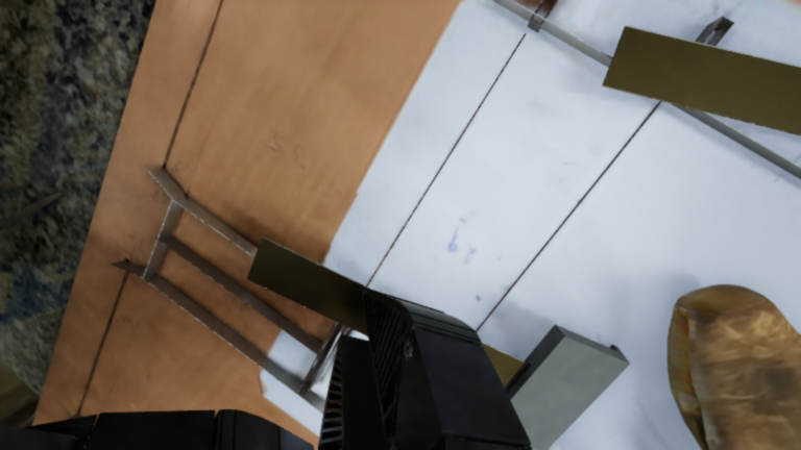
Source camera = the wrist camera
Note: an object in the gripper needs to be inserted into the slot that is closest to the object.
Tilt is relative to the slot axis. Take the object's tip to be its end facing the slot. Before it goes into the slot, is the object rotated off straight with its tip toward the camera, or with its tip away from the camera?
It's rotated with its tip toward the camera.
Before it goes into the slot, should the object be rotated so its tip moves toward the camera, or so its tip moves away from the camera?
It should be rotated so its tip moves away from the camera.
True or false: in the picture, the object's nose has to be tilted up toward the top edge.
True
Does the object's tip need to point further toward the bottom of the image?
No
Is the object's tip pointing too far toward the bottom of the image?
Yes
